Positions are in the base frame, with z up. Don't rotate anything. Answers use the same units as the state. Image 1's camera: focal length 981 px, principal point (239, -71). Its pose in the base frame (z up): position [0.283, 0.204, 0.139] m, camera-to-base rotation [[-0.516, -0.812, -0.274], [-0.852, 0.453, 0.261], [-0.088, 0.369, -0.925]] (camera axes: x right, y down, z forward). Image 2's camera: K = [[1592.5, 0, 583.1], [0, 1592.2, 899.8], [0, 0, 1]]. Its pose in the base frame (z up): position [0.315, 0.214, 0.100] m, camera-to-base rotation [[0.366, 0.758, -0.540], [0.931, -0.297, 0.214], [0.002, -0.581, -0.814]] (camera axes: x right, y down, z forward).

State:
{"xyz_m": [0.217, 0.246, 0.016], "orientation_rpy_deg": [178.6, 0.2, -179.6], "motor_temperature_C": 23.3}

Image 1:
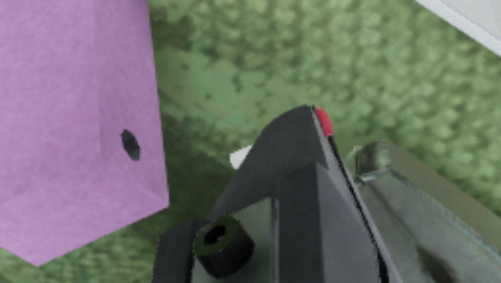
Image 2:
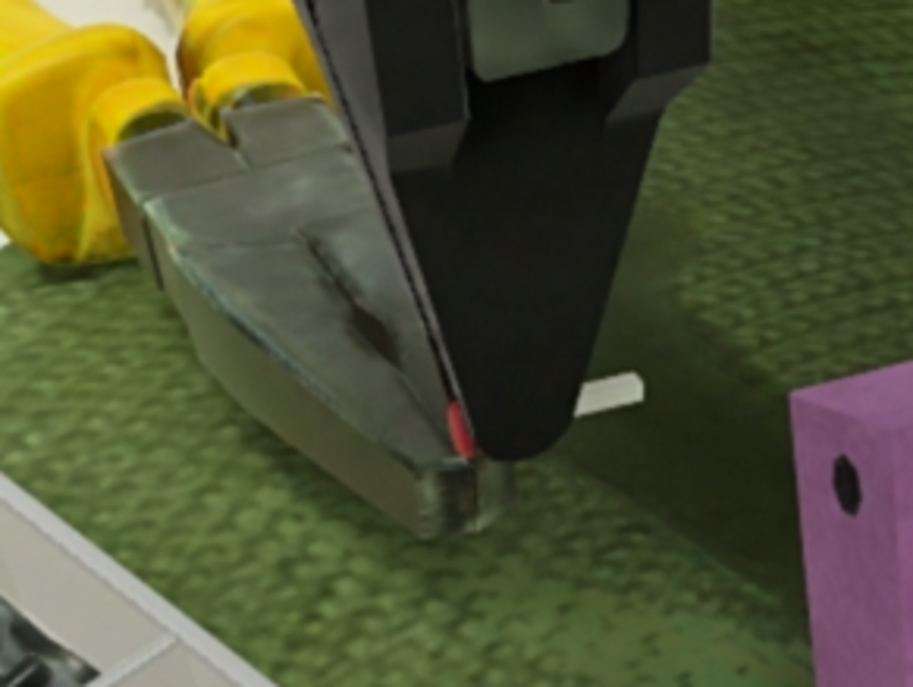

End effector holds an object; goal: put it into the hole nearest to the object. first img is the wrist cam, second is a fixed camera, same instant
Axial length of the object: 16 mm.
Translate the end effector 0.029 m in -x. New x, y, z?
[0.188, 0.246, 0.016]
